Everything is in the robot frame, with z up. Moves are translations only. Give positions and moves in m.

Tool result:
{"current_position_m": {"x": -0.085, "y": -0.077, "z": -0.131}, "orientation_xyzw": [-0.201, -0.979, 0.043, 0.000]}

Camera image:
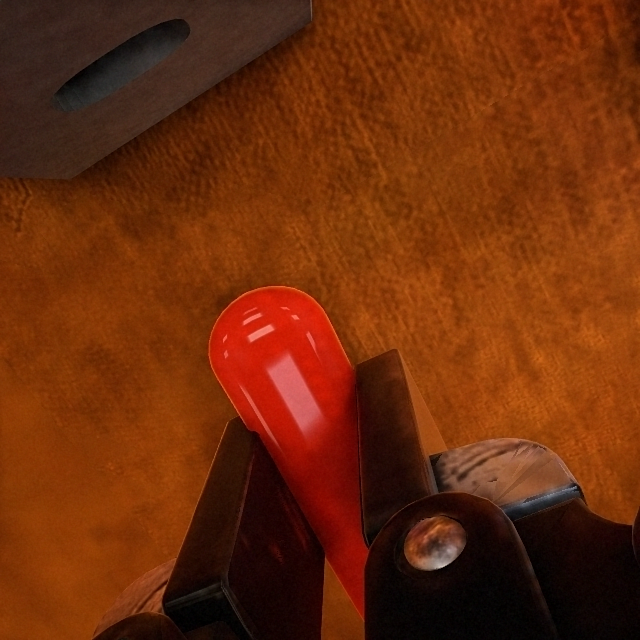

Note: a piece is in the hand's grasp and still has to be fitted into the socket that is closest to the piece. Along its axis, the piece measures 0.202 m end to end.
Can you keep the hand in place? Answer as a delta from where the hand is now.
{"x": 0.000, "y": 0.000, "z": 0.000}

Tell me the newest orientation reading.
[-0.201, -0.979, 0.043, 0.000]
